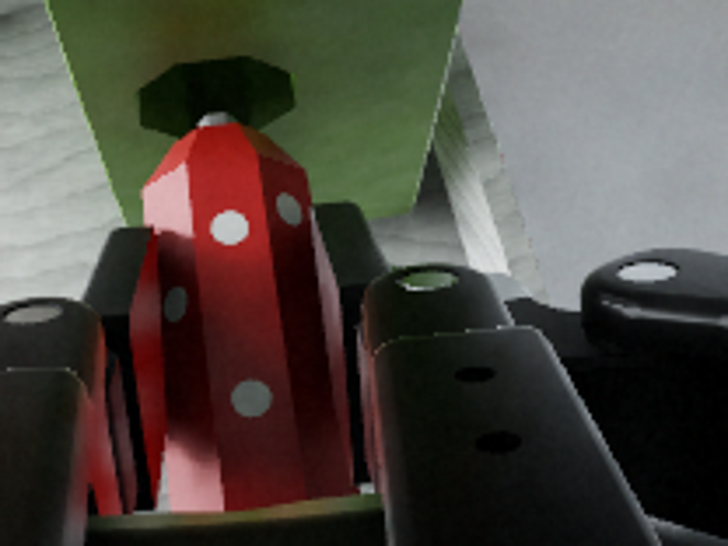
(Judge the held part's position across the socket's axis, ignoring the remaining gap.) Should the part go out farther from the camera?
No

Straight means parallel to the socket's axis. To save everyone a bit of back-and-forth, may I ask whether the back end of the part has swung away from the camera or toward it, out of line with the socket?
Toward
